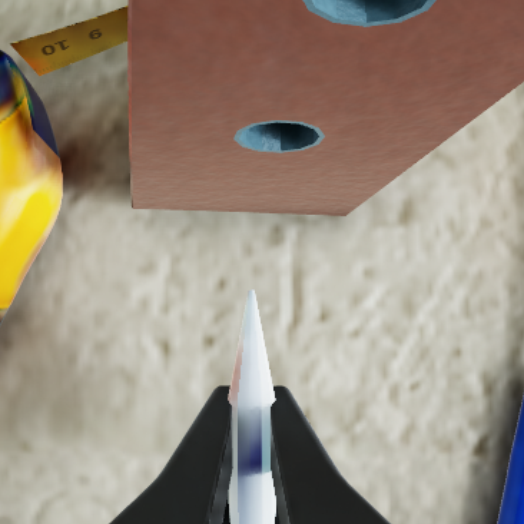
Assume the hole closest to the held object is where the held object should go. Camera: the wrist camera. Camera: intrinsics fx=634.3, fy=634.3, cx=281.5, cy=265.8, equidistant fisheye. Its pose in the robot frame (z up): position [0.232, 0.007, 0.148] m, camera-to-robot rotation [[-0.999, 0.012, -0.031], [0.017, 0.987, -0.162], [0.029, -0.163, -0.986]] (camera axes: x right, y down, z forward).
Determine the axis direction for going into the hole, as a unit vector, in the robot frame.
[0.00, -1.00, 0.00]

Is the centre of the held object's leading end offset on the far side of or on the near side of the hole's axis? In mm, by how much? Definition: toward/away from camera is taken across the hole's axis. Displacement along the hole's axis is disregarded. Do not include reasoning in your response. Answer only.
7.2 mm to the far side

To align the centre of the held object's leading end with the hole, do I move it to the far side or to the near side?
Near side

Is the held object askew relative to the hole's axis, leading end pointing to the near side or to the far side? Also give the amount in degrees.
0°

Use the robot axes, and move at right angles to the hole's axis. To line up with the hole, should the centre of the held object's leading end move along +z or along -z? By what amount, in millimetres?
7.2 mm +z

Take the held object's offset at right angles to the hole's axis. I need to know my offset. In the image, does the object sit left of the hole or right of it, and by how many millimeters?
Left of it, 4.7 mm

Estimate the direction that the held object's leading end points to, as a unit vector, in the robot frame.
[-0.01, -1.00, 0.00]

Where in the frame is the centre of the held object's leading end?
(251, 290)

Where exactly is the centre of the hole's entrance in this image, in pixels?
(279, 137)

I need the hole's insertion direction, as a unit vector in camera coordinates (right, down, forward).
[-0.02, -0.99, 0.16]

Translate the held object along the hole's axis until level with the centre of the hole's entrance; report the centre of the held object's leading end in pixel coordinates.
(250, 152)

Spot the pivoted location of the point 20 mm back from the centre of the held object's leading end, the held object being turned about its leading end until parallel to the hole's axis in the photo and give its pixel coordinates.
(253, 414)
